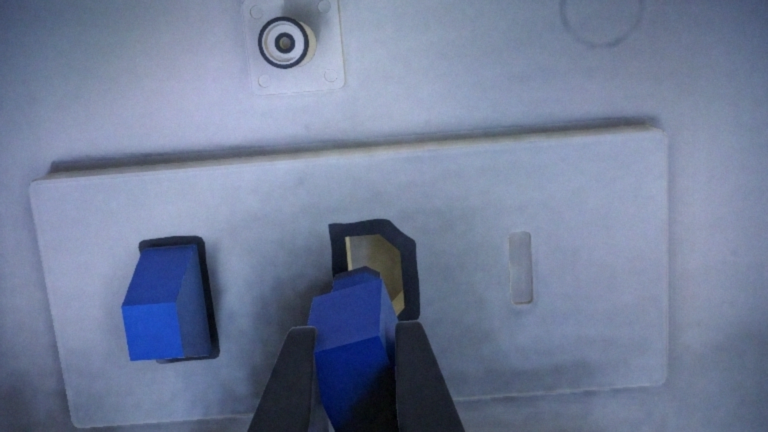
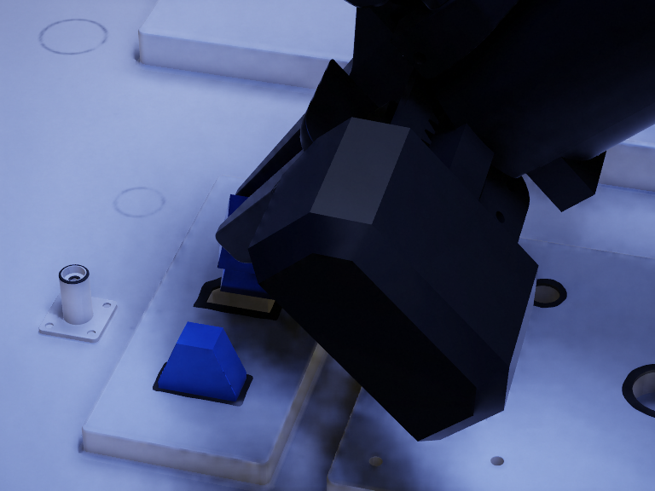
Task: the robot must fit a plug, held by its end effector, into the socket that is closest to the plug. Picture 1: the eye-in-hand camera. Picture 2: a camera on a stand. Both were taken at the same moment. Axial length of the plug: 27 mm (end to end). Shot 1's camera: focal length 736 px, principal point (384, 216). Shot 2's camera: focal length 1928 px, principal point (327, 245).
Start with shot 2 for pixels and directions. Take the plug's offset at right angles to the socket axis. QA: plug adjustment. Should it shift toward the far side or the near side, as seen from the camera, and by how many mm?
Far side, 2 mm
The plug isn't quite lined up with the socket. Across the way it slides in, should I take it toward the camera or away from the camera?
away
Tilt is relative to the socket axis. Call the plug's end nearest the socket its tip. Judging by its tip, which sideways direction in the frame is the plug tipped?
Left
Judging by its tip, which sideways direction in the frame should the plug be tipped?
Right
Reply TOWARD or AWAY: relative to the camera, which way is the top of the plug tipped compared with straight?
TOWARD
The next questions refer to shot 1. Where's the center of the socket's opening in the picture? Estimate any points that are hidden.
(374, 283)
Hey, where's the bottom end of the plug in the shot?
(370, 307)
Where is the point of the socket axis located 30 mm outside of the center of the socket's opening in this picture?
(372, 345)
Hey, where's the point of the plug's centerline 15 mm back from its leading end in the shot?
(366, 356)
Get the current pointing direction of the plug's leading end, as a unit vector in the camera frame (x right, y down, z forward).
[0.02, -0.42, 0.91]
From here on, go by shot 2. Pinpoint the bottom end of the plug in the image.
(251, 286)
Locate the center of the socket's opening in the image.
(243, 297)
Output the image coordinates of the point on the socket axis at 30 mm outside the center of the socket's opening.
(239, 209)
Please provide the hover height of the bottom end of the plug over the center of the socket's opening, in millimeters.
5 mm
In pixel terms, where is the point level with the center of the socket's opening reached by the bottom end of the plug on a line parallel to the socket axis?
(251, 300)
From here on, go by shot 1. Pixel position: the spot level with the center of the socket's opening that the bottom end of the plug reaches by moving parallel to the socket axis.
(370, 298)
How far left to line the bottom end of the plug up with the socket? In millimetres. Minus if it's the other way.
-1
